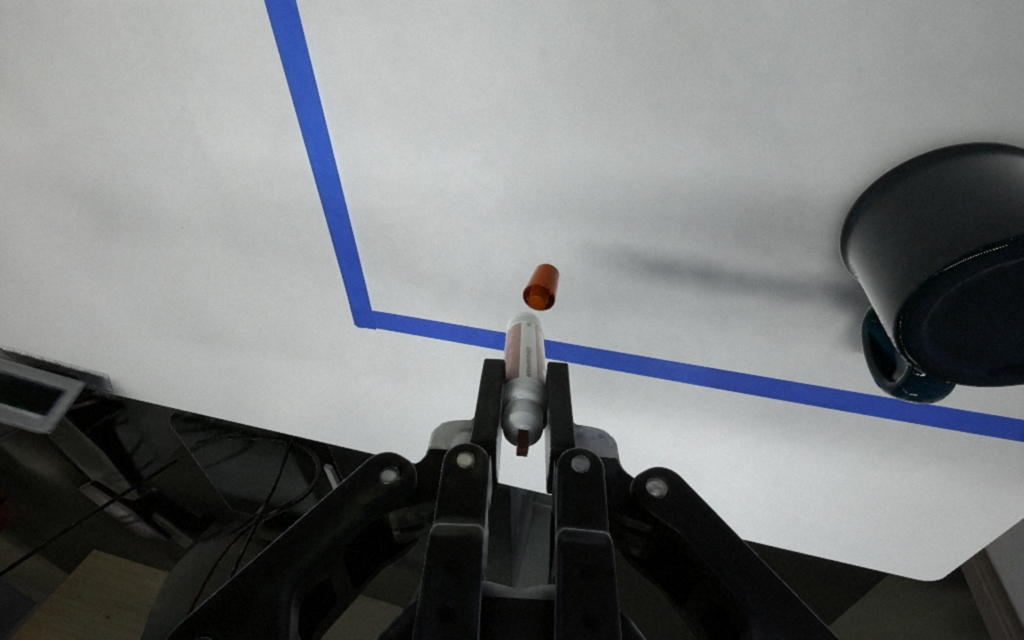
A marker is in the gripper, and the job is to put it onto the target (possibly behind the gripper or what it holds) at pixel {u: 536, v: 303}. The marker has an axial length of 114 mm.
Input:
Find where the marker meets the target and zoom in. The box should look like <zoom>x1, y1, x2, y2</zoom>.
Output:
<zoom>440, 250, 600, 410</zoom>
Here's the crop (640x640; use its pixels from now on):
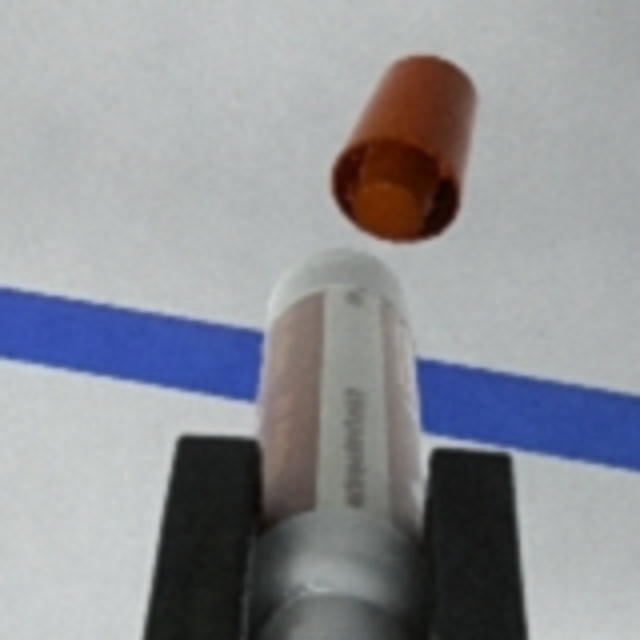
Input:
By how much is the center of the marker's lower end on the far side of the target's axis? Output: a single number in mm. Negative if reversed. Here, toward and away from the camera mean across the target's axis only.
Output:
-3.3
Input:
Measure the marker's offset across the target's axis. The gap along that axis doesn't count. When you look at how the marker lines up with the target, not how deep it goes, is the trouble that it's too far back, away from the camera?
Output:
No
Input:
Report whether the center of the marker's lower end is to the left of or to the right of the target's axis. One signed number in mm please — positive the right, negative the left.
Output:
-1.3
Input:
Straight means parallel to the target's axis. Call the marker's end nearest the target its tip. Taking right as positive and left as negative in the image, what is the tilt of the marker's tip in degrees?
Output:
-6°
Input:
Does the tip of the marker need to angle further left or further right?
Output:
Further right
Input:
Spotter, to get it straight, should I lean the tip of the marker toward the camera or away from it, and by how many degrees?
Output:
Toward the camera, 27°
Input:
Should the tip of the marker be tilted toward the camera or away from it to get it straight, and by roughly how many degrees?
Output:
Toward the camera, 27°
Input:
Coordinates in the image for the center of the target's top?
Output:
(386,214)
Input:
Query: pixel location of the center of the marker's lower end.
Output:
(339,316)
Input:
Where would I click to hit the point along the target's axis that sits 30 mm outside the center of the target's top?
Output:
(334,362)
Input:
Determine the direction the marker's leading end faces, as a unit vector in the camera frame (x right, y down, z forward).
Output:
[0.03, -0.28, 0.96]
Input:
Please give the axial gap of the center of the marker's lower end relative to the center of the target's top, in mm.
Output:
25.2
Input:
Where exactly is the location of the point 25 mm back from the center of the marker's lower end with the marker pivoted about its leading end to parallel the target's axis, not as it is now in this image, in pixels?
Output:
(288,457)
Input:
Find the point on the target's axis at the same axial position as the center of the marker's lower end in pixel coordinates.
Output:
(343,337)
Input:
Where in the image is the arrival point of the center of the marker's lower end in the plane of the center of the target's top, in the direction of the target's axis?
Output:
(383,193)
